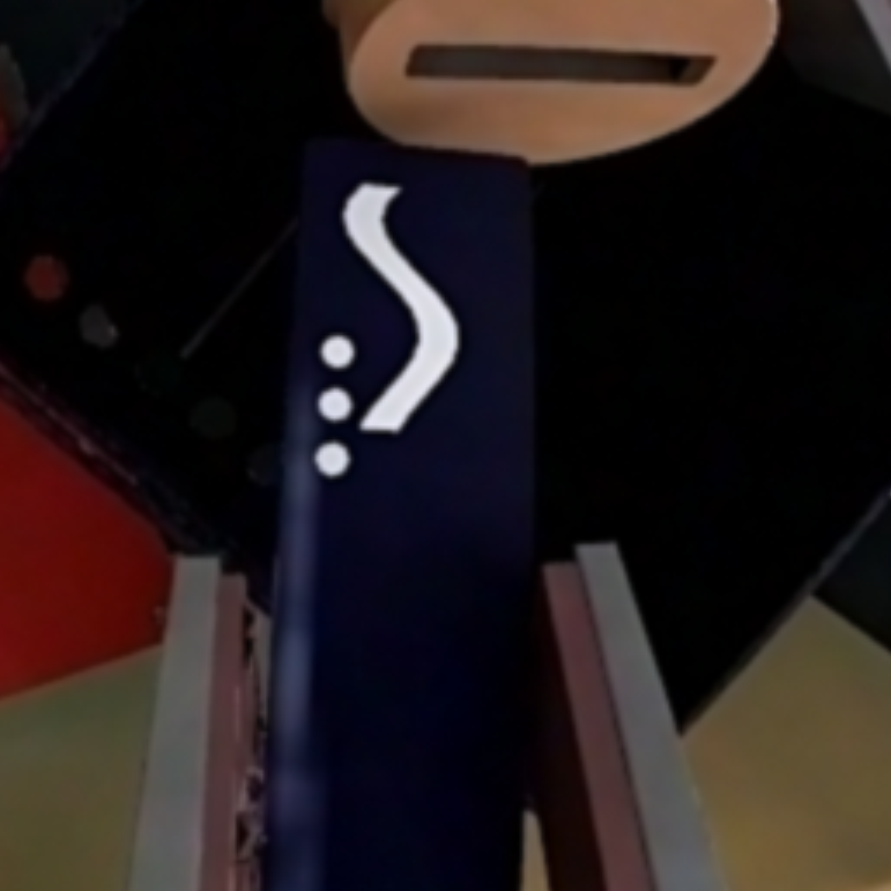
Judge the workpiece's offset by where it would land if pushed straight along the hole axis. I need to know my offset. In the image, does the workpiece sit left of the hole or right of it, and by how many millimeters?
Left of it, 15.8 mm
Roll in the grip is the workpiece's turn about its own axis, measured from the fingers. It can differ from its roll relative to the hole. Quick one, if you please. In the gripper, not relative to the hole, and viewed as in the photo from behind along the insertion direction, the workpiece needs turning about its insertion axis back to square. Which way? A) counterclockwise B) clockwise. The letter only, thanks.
A
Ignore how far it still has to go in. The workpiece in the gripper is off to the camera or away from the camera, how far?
Away from the camera, 3.2 mm.
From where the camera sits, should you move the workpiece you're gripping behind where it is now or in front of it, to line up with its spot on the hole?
In front
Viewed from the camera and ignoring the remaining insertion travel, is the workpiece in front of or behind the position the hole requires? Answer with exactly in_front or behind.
behind
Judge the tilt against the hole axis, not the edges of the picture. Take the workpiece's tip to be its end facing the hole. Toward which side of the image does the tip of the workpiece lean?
Right
